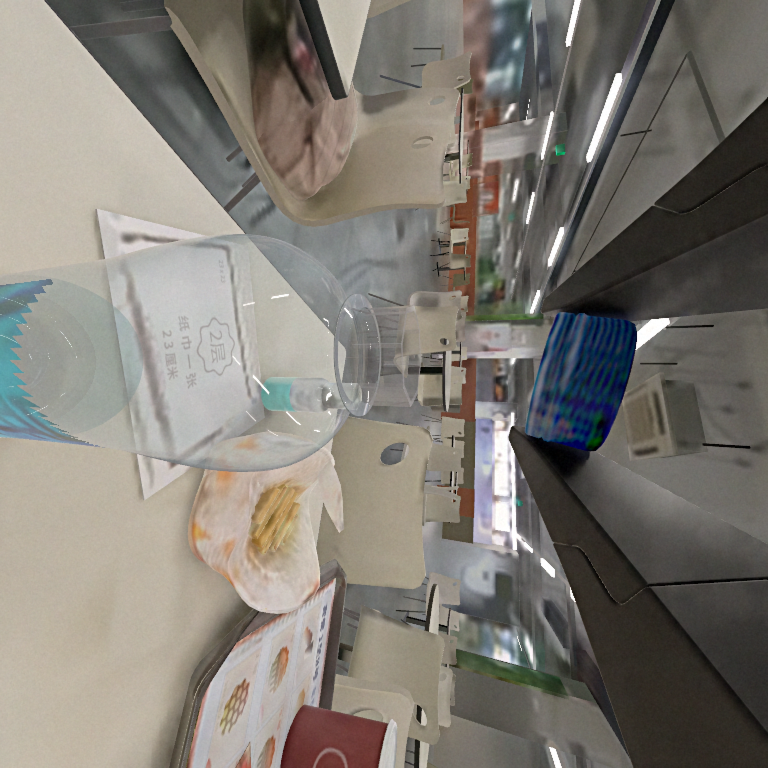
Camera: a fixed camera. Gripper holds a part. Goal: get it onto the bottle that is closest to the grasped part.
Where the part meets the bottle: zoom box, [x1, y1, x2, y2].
[290, 180, 670, 560]
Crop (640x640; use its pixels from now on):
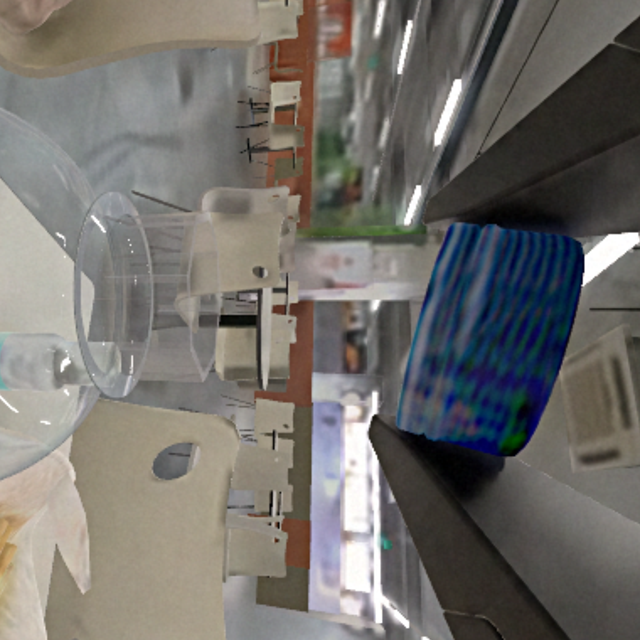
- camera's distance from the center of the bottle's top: 8.1 cm

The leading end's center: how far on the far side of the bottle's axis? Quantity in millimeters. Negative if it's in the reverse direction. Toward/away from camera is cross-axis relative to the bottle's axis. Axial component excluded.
7.0
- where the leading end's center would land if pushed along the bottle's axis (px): (213, 326)

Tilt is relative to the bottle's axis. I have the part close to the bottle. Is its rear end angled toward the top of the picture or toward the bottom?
Bottom

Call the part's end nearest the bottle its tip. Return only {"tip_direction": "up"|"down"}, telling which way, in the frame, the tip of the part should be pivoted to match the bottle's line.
{"tip_direction": "down"}
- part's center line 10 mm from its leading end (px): (499, 343)
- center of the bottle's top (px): (206, 296)
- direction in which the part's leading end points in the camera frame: [-0.83, -0.24, 0.50]

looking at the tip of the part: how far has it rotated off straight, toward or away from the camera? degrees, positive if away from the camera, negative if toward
+15°
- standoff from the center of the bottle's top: 33.0 mm
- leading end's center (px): (424, 327)
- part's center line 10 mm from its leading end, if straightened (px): (498, 328)
